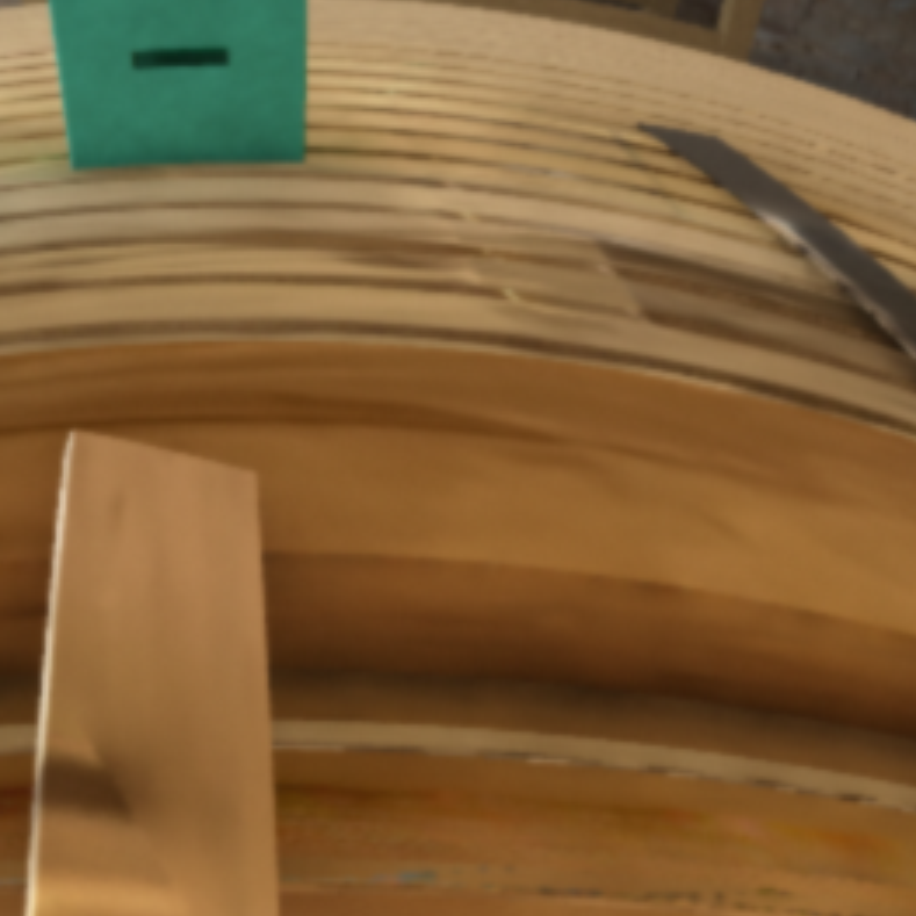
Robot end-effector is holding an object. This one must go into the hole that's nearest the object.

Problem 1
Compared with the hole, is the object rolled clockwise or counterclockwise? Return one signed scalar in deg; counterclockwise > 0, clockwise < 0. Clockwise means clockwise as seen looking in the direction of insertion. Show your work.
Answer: Across its leading end, its midline runs from (68, 442) to (250, 480)
Matched to the hole, that would run from (66, 466) to (256, 457)
So it's rolled about 20° clockwise
Final answer: -20
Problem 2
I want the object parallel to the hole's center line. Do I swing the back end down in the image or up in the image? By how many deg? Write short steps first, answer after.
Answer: Leading end at (161, 460)
50 mm back along its center line: (157, 692)
If it were straight, that would be at (151, 680)
The difference has a component of 12.6 px down in the image
At about 4.87 px/mm, that's 12.6 / 4.87 = 2.6 mm
Its back end leans asin(2.6 / 50) = 3° that way, so its leading end points up in the image
Final answer: 3° up
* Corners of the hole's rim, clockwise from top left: (131, 51), (228, 47), (229, 65), (133, 69)
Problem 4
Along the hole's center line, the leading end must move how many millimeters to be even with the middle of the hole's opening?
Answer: Hard to tell when looking along the axis: roughly 230 to 273 mm. A look from the side would help.
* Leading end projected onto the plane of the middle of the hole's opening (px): (183, 58)
